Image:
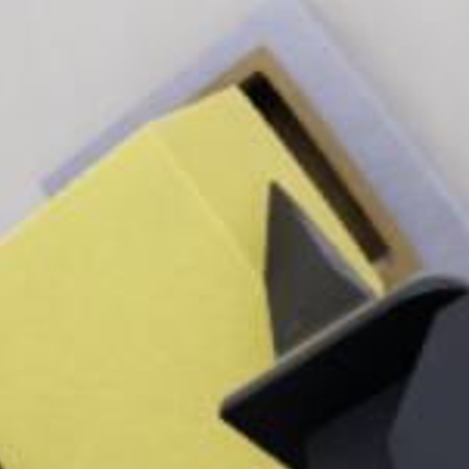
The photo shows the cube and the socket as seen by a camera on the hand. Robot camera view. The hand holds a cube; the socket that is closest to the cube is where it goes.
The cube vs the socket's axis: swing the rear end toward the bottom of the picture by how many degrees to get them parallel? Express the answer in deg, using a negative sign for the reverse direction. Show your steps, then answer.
Leading end at (215, 250)
50 mm back along its center line: (141, 349)
If it were straight, that would be at (130, 321)
The difference has a component of 27.7 px toward the bottom of the picture
At about 5.59 px/mm, that's 27.7 / 5.59 = 5.0 mm
Its rear end leans asin(5.0 / 50) = 6° that way, so its leading end points toward the top of the picture
=> -6

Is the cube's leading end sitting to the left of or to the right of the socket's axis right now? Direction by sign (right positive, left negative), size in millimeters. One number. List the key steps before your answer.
Leading end at (215, 250), socket at (237, 226)
Gap along the axis ≈ 14.8 mm
Pushed straight in, it lands at (232, 236)
Its miss has a component of 4.6 px left
Scale that way ≈ 3.5 px/mm
Offset = 4.6 / 3.5 = 1.3 mm
=> -1.3

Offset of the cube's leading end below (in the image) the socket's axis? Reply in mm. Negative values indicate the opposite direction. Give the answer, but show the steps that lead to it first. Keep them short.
Leading end at (215, 250), socket at (237, 226)
Gap along the axis ≈ 14.8 mm
Pushed straight in, it lands at (232, 236)
Its miss has a component of 10.3 px toward the bottom of the picture
Scale that way ≈ 3.68 px/mm
Offset = 10.3 / 3.68 = 2.8 mm
=> 2.8

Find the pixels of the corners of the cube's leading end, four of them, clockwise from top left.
(59, 219), (237, 81), (390, 285), (194, 412)
